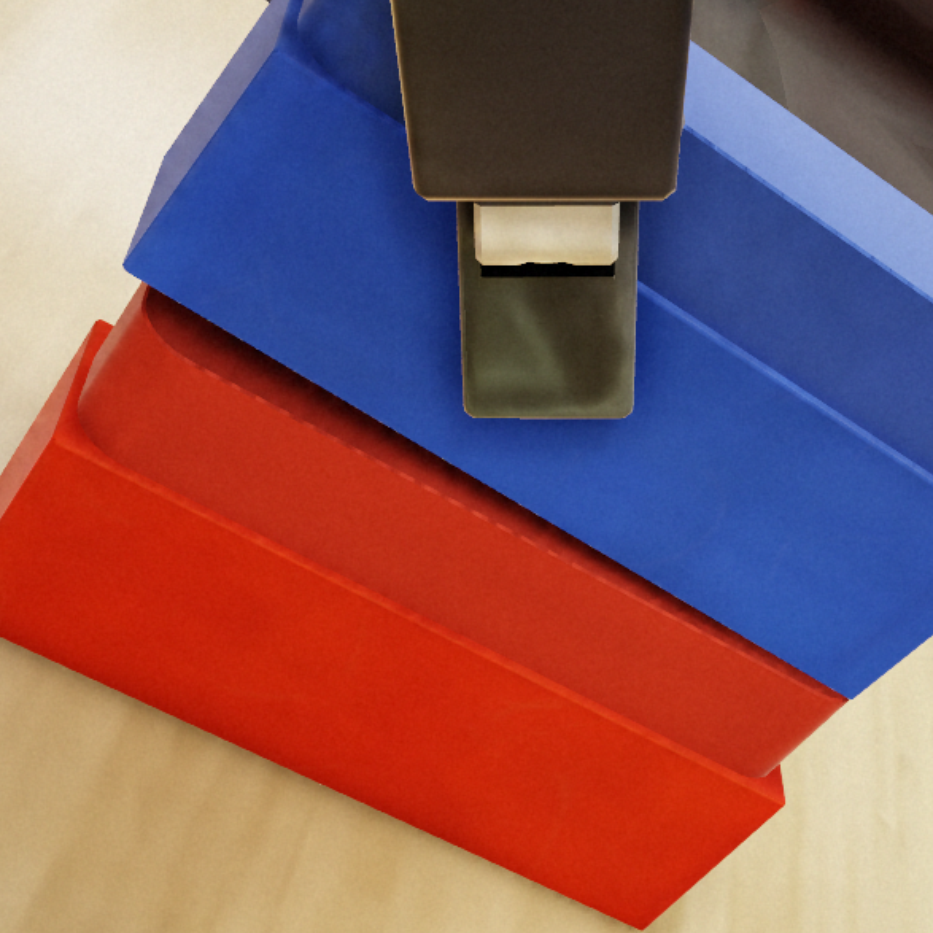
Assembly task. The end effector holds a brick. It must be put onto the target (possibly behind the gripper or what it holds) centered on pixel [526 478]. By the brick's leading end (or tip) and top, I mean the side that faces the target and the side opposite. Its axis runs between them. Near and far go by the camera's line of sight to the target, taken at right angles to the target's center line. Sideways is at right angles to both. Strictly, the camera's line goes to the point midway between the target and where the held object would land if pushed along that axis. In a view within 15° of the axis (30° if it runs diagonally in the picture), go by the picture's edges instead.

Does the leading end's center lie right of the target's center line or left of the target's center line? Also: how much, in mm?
left, 4.7 mm

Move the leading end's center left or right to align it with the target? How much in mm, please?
right, 4.7 mm

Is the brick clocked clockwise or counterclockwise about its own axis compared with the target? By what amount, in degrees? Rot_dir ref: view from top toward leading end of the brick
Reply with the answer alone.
0°

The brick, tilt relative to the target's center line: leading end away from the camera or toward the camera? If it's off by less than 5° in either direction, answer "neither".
neither

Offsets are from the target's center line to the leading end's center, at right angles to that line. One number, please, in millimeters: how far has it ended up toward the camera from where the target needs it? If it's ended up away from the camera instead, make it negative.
-1.6 mm

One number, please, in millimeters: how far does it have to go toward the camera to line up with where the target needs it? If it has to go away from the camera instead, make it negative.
+1.6 mm

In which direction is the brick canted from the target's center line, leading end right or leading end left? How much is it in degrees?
left, 3°

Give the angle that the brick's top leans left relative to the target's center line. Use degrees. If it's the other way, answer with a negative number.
-3

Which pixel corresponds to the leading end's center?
[519, 436]

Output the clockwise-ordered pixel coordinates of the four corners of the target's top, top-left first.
[167, 222], [840, 594], [866, 720], [130, 331]

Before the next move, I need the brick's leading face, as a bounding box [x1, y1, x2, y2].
[120, 153, 853, 702]

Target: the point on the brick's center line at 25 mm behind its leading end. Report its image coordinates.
[626, 322]

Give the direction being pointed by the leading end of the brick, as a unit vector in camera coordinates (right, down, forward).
[-0.58, 0.63, 0.52]

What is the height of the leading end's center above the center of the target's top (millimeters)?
3.7 mm

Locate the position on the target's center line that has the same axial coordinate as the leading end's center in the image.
[540, 461]

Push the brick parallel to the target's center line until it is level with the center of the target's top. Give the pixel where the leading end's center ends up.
[505, 453]
